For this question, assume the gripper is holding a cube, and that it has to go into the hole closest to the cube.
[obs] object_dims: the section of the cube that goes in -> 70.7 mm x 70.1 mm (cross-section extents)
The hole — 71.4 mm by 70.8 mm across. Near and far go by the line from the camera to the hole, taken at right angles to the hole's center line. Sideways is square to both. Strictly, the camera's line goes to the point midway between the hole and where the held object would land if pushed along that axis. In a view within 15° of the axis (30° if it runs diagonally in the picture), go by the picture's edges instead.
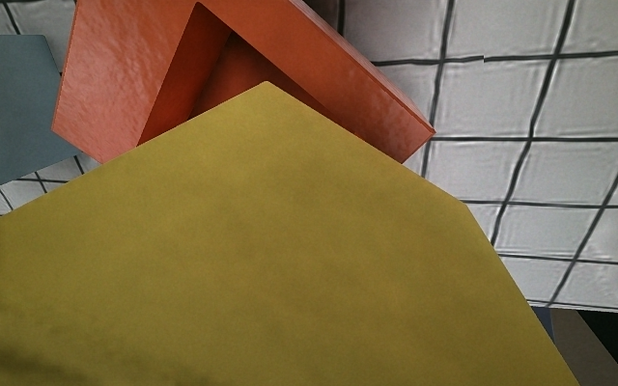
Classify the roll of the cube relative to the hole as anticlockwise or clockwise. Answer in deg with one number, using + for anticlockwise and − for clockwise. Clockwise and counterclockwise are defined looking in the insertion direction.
7
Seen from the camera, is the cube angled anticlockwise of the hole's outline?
Yes
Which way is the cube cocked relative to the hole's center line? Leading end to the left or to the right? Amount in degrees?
Left, 2°
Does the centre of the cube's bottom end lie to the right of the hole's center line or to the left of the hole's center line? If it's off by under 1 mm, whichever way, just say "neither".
Right
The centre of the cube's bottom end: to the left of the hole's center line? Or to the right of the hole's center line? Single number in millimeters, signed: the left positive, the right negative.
-37.4
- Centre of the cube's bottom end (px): (313, 223)
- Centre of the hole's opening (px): (238, 152)
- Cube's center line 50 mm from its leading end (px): (277, 369)
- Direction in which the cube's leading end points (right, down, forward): [0.16, -0.49, 0.85]
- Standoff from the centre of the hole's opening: 16.6 mm
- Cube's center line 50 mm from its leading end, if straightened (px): (272, 366)
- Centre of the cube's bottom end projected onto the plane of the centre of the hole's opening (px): (319, 200)
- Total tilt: 2°
